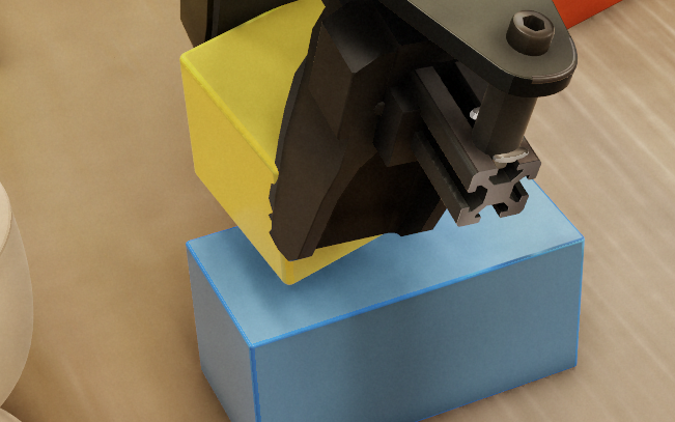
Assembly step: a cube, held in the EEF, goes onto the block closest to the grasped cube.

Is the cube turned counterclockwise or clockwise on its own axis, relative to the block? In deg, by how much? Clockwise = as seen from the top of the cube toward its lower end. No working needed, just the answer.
counterclockwise, 10°
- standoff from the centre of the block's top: 0.0092 m
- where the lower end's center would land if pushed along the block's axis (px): [315, 232]
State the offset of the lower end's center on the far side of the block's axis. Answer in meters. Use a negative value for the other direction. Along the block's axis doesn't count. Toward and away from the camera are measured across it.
0.0028
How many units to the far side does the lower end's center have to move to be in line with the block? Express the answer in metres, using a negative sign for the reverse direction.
-0.0028
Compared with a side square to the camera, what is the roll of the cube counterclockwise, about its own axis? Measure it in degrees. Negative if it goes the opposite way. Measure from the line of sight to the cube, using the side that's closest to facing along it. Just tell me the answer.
31
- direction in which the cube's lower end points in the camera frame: [0.01, 0.57, 0.82]
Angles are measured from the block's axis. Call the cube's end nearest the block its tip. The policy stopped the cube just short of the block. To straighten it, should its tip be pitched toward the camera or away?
Its tip should be pitched toward the camera.
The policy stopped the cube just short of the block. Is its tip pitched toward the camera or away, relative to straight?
Its tip is pitched away from the camera.
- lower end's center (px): [313, 189]
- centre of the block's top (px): [384, 239]
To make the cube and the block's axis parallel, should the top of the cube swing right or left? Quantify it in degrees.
left, 1°
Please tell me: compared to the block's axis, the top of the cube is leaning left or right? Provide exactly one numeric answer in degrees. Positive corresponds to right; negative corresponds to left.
1
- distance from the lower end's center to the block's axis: 0.0119 m
